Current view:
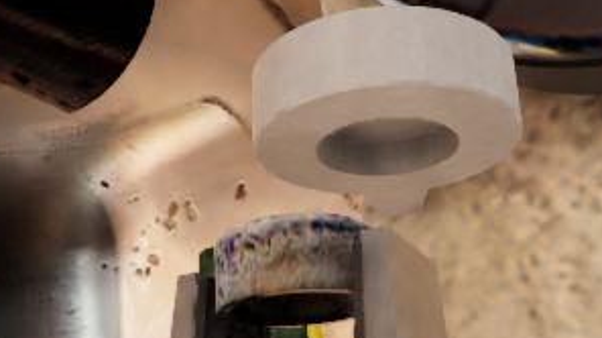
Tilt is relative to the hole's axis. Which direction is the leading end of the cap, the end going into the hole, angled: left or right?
left

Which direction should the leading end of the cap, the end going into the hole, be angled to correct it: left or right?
right

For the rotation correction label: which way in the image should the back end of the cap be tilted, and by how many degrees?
Left, 2°

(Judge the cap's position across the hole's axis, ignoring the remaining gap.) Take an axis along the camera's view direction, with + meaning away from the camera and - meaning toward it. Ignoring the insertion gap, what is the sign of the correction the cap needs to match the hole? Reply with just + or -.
+

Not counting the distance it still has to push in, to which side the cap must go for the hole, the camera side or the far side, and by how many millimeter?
To the far side, 15.4 mm.

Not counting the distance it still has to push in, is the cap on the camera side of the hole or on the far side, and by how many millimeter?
On the camera side, 15.4 mm.

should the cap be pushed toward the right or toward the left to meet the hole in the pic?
toward the right
